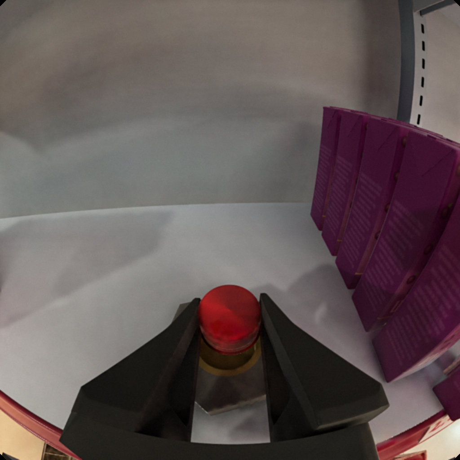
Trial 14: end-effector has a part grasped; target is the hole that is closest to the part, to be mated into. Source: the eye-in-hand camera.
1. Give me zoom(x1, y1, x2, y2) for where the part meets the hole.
zoom(170, 280, 300, 410)
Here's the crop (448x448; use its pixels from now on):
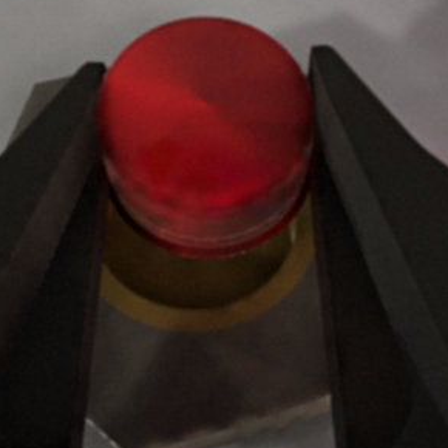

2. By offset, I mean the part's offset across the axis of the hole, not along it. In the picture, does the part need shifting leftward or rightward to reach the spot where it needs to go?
It needs shifting leftward.

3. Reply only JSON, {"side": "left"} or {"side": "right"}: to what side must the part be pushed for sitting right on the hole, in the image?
{"side": "left"}

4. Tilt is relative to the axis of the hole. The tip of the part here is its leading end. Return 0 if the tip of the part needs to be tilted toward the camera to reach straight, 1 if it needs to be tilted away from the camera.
0

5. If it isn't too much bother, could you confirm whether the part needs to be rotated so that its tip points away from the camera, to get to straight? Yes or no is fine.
No
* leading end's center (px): (208, 161)
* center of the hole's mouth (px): (194, 216)
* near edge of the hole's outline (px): (201, 309)
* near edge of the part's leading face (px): (216, 259)
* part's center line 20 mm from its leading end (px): (205, 107)
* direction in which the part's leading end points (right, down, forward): [0.02, 0.73, 0.69]
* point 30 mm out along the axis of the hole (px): (185, 128)
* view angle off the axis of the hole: 26 degrees
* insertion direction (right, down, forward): [0.03, 0.82, 0.57]

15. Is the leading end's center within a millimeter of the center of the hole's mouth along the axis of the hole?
no
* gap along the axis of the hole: 20.0 mm
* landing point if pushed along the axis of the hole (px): (211, 216)
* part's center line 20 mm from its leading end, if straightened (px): (204, 88)
